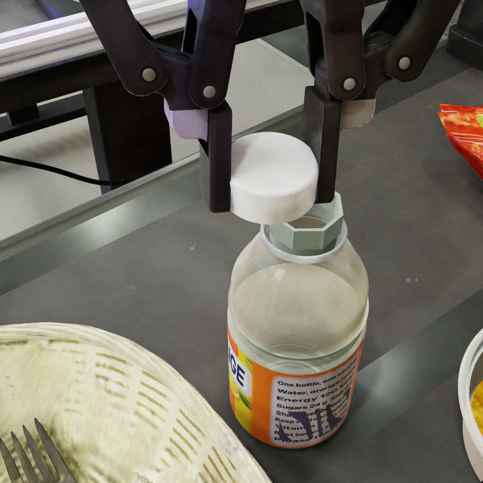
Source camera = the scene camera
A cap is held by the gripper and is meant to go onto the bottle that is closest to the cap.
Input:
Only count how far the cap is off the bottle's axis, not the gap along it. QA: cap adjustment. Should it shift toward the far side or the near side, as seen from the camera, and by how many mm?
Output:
Far side, 7.2 mm
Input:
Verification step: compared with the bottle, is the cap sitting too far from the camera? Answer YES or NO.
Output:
NO
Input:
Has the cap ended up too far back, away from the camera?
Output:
No
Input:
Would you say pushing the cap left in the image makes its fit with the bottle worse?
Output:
Yes
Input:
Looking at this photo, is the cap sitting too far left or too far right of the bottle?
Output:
It's sitting too far left.
